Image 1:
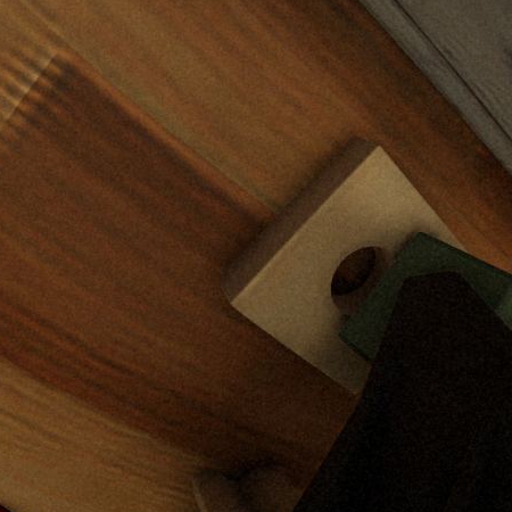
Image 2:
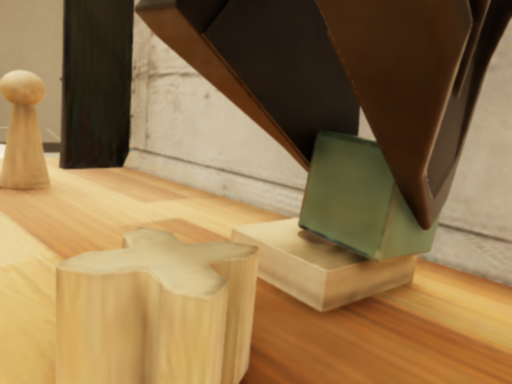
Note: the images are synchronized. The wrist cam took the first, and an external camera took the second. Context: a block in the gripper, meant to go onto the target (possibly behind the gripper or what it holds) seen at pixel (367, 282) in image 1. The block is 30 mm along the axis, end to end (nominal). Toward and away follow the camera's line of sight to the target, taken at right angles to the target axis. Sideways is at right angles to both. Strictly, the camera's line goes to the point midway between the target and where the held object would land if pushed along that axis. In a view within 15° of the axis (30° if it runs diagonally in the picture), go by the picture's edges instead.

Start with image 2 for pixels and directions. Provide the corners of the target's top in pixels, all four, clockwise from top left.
x=230, y=226, x=320, y=214, x=420, y=246, x=329, y=271
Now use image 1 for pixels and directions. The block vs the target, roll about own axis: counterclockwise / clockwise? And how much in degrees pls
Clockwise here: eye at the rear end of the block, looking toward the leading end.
1.5 degrees counterclockwise
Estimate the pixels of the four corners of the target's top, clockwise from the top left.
x=379, y=144, x=478, y=261, x=359, y=396, x=229, y=305
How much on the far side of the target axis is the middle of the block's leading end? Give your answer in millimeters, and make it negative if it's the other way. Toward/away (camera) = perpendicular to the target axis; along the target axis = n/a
13.5
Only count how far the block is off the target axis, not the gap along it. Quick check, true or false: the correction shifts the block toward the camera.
True
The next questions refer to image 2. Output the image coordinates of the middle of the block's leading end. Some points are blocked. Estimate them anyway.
x=363, y=240
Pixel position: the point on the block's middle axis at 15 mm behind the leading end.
x=374, y=192
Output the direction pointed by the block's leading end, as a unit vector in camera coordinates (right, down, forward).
[-0.18, 0.97, 0.19]
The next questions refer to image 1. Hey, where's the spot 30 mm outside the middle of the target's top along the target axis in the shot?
x=447, y=349
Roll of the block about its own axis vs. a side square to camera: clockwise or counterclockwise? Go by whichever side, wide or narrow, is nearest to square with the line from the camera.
Clockwise
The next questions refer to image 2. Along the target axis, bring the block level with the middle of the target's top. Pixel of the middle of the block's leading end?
x=361, y=248
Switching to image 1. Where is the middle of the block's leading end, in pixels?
x=412, y=312
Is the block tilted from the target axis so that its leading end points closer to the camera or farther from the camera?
Closer
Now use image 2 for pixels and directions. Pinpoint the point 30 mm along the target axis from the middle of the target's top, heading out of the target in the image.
x=335, y=143
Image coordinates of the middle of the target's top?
x=324, y=236
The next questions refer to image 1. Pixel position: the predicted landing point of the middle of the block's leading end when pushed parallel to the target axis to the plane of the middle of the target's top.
x=407, y=308
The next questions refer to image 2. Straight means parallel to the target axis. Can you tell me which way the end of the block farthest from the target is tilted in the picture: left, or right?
Right
